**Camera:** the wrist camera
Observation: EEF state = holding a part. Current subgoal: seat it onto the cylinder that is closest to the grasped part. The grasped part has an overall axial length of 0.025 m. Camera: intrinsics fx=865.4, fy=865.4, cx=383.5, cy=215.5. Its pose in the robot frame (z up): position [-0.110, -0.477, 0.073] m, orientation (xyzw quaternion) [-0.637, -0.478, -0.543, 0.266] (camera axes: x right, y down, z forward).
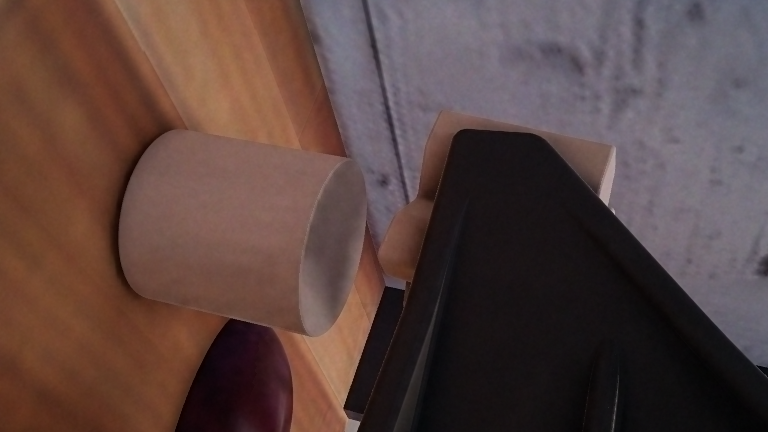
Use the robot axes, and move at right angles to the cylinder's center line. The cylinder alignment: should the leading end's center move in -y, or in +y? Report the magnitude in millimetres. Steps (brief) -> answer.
Move down in the image ≈ 6.9 mm, along [0.88, -0.48, 0.00]
Move away from the camera ≈ 2.0 mm, along [0.48, 0.88, 0.00]
y: 6.9 × -0.48 + 2.0 × 0.88 = -1.6 mm
Final answer: 1.6 mm -y

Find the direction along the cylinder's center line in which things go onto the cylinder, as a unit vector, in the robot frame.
[0.00, 0.00, -1.00]

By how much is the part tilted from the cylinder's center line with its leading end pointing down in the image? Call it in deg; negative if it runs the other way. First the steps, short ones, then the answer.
Leading end at (425, 219)
10 mm back along its center line: (488, 236)
If it were straight, that would be at (490, 231)
The difference has a component of 4.8 px down in the image
At about 6.87 px/mm, that's 4.8 / 6.87 = 0.7 mm
Its back end leans asin(0.7 / 10) = 4° that way, so its leading end points up in the image
Final answer: -4

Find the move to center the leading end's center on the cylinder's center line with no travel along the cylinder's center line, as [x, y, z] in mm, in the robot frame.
[7.1, -1.5, 0.0]

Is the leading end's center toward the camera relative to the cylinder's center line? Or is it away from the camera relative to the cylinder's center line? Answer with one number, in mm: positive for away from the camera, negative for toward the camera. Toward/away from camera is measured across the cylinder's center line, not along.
-2.0

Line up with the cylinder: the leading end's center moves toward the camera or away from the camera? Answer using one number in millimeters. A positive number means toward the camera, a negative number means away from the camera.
-2.0

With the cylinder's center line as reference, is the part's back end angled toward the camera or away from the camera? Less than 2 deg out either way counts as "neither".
toward

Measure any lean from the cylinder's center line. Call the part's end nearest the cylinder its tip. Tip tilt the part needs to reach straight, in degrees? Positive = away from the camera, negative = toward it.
-6°

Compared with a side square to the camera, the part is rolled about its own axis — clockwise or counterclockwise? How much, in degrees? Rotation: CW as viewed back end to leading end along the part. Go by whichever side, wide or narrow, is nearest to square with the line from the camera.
24 deg clockwise

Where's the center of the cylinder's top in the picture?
(337, 248)

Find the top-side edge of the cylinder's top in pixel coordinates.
(354, 158)

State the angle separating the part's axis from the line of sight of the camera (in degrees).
71

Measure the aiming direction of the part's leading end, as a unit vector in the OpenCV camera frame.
[-0.90, -0.24, 0.37]

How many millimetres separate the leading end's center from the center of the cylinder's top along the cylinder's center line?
13.3 mm

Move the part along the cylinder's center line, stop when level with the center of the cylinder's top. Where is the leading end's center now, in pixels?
(341, 203)
